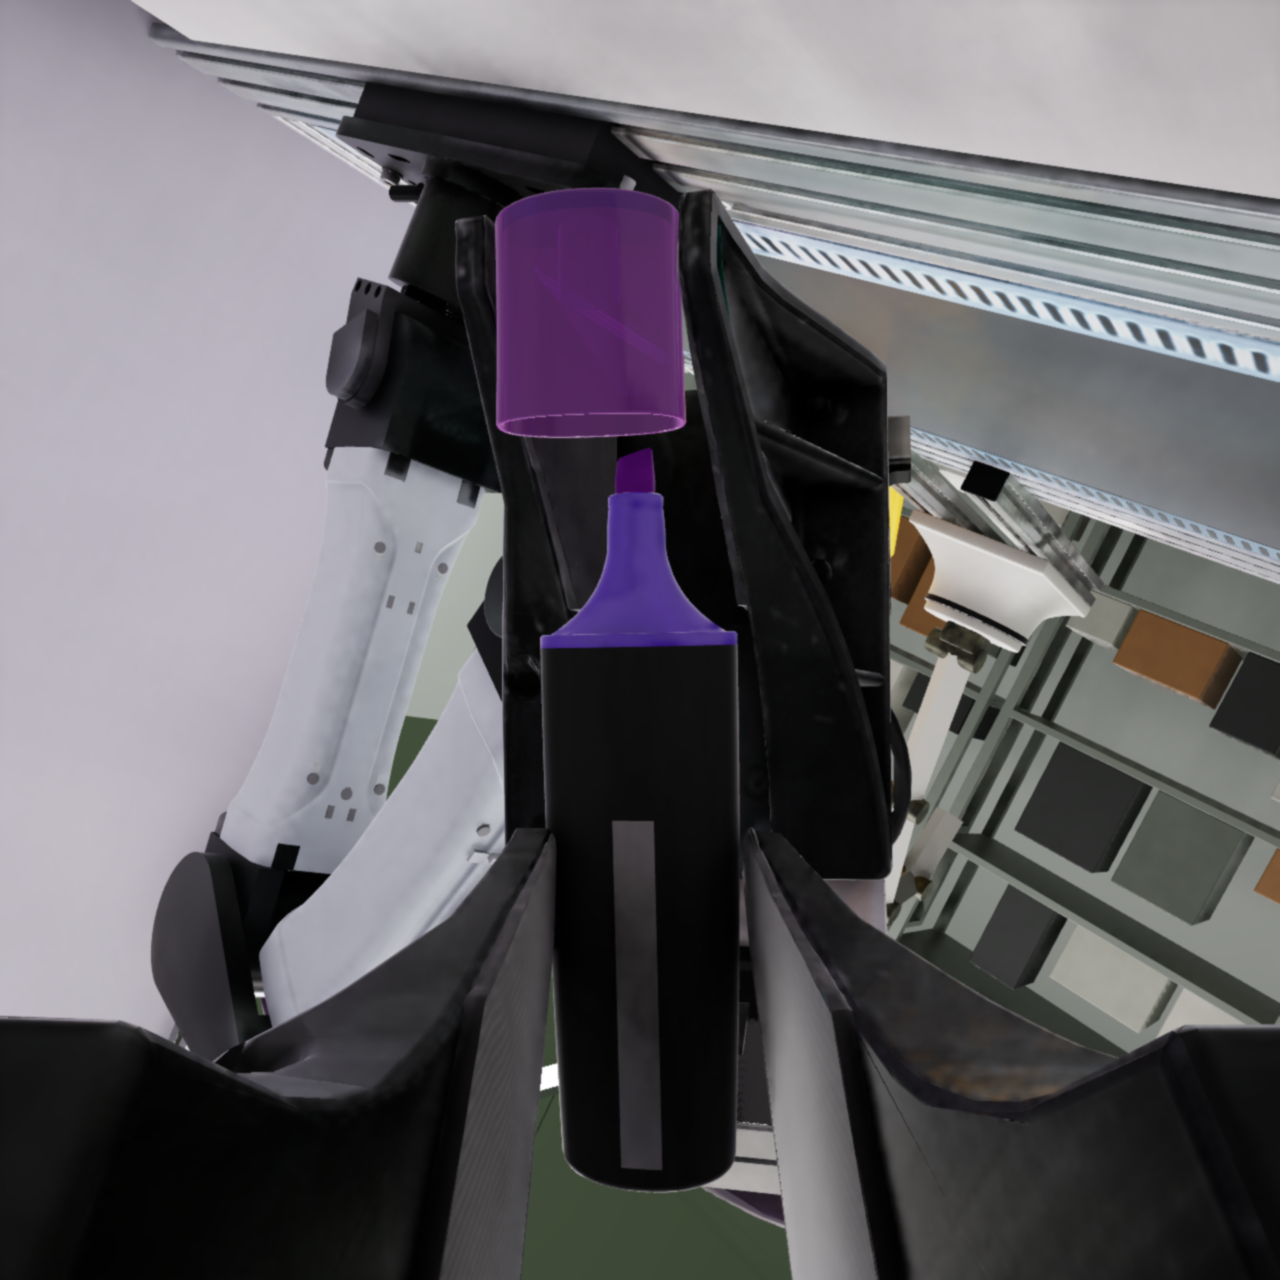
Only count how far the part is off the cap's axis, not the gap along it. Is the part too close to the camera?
Yes.

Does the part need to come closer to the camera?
No.

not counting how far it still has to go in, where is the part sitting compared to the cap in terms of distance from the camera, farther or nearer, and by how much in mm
nearer, 2.9 mm

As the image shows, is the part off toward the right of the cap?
Yes
